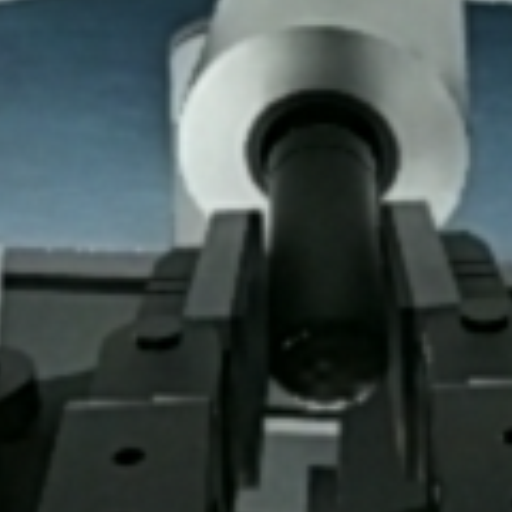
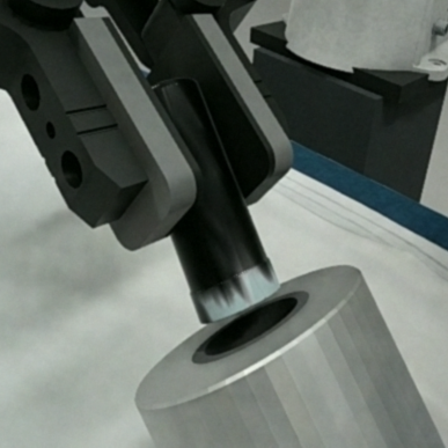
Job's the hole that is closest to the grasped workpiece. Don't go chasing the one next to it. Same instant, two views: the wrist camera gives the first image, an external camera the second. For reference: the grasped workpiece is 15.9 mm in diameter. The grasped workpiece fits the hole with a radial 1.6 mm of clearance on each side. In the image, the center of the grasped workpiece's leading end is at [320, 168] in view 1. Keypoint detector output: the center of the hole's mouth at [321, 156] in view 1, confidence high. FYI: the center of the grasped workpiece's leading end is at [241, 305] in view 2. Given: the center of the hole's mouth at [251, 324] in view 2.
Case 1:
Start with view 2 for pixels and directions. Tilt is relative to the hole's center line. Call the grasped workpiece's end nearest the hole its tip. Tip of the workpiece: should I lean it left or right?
Right.

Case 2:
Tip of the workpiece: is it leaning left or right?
Left.

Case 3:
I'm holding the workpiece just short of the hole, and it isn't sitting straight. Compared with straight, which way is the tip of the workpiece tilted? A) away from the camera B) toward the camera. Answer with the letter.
B
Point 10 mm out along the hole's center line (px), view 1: [316, 193]
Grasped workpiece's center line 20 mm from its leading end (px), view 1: [323, 248]
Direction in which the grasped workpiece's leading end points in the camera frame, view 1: [-0.01, -0.54, 0.84]
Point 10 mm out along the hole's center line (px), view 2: [228, 277]
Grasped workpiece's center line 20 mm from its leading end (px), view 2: [203, 206]
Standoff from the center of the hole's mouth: 4.1 mm
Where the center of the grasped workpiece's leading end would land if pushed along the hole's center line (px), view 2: [250, 324]
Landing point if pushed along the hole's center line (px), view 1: [322, 154]
